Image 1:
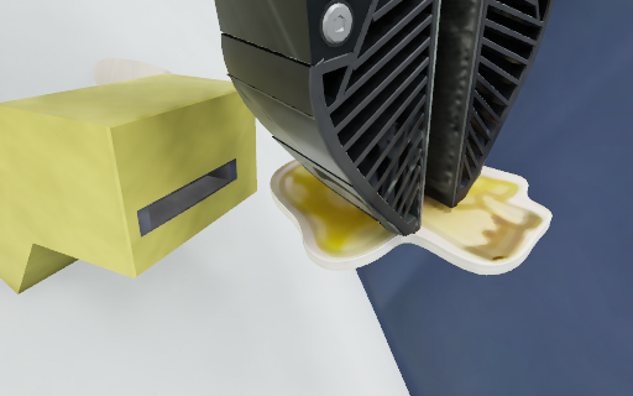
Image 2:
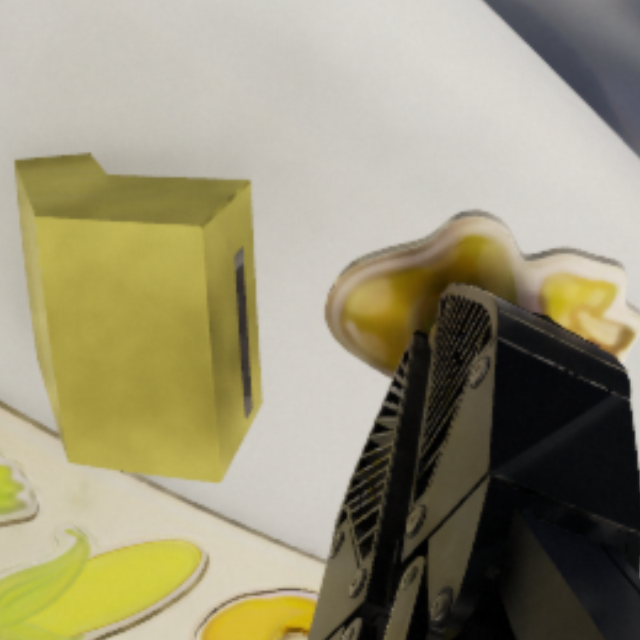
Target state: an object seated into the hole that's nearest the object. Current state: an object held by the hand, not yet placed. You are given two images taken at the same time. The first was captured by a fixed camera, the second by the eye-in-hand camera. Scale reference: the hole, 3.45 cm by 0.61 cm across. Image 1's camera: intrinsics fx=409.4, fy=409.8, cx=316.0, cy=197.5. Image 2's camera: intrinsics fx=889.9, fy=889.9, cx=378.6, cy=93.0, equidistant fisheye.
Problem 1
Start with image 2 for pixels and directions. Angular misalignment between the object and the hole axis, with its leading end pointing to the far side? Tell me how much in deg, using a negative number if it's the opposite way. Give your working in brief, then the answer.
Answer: If it were straight, the object would be seen about 80° from end-on
It's seen about 78° from end-on
Its tail end leans 80 - 78 = 2° to the near side, so its leading end points to the far side
Final answer: 2
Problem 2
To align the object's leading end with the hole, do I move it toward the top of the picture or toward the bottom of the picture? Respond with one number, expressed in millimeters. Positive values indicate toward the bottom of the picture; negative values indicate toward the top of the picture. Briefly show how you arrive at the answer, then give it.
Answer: Leading end at (325, 311), hole at (243, 336)
Gap along the axis ≈ 20.1 mm
Pushed straight in, it lands at (234, 306)
Its miss has a component of 28.9 px toward the top of the picture
Scale that way ≈ 4.43 px/mm
Offset = 28.9 / 4.43 = 6.5 mm
Final answer: 6.5
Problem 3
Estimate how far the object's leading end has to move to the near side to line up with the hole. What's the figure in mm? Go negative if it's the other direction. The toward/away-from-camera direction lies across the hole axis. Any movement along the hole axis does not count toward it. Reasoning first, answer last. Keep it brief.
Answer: Image 2: leading end at (325, 311), hole at (243, 336)
Image 1: leading end at (275, 175), hole at (195, 192)
Let g be the gap along the axis, d the offset away from image 2's camera, and s the offset downward in image 2
s ≈ -6.5 mm
In image 2 it looks 17.1 mm out along the axis: 0.97 g + 0.26 d = 17.1
In image 1 it looks -9.6 mm across the axis (down is positive): 0.99 d + 0.12 s = -9.6
Solving: g = 20.0 mm, d = -8.9 mm
Final answer: -8.9
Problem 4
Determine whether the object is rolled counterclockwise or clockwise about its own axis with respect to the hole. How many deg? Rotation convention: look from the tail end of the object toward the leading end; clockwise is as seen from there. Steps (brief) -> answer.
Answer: Across its leading end, its midline runs from (323, 289) to (327, 333)
Matched to the hole, that would run from (324, 286) to (326, 336)
So it's rolled about 12° counterclockwise
Final answer: 12 degrees counterclockwise
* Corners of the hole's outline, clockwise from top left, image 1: (148, 207), (229, 163), (230, 181), (151, 229)
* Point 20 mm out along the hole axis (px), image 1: (257, 207)
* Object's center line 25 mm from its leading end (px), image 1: (362, 190)
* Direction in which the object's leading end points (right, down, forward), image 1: [-0.92, -0.16, 0.35]
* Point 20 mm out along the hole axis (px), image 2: (330, 341)
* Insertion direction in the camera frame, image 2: [-0.99, -0.01, 0.12]
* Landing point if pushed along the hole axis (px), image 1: (214, 163)
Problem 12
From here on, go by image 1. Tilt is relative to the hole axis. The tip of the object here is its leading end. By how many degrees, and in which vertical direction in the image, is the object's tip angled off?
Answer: 2° down
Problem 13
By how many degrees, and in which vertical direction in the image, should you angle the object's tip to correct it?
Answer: 2° up
